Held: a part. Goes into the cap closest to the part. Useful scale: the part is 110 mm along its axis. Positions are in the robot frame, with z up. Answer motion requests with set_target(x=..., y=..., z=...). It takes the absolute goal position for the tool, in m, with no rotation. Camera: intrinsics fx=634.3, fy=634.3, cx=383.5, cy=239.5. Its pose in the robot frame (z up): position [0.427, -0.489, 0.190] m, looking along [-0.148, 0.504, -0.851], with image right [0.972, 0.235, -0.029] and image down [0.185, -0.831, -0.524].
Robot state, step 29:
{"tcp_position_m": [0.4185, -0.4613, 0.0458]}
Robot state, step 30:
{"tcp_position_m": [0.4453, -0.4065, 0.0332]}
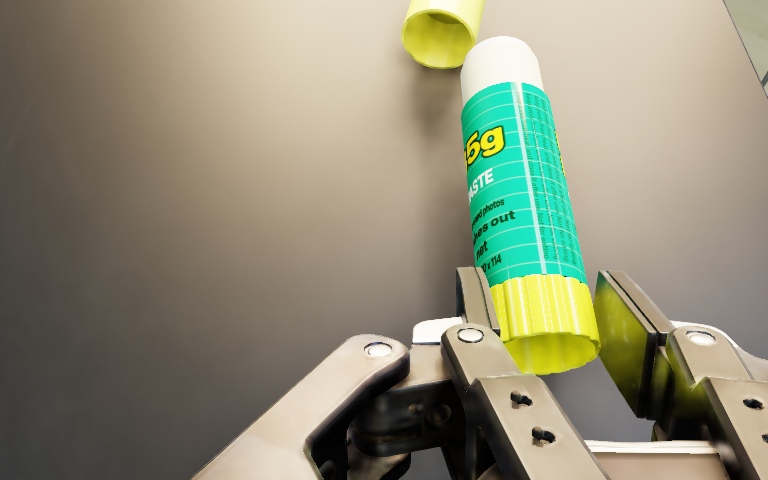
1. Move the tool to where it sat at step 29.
set_target(x=0.4185, y=-0.4613, z=0.0458)
